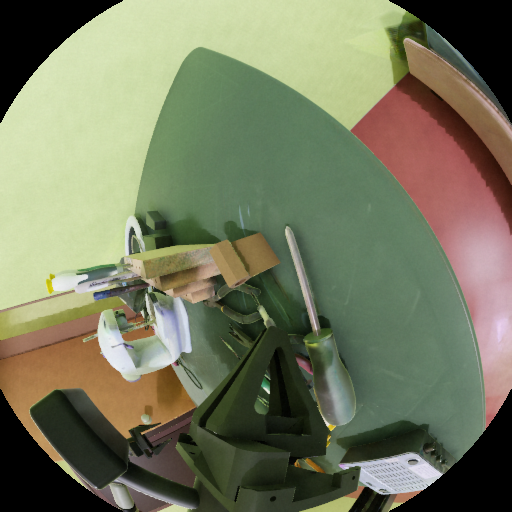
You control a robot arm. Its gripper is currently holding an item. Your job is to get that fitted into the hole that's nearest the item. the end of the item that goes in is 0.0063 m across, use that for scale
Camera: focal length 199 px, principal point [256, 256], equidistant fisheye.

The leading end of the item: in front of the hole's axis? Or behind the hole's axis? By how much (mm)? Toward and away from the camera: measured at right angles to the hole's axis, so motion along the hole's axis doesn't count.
Unclear from this view: somewhere between 7.0 mm in front and 7.0 mm behind. A closer look or another angle would help.
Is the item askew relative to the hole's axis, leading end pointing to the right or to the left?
Right
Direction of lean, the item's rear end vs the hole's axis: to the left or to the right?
Left
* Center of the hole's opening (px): [240, 282]
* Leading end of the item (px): [251, 292]
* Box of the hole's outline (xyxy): [235, 278, 246, 285]
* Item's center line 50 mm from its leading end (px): [286, 352]
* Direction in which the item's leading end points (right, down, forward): [-0.49, -0.82, 0.29]
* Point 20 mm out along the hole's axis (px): [255, 306]
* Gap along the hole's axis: 9.5 mm
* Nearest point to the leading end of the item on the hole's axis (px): [247, 293]
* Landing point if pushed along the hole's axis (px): [244, 281]
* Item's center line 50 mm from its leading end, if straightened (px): [288, 351]
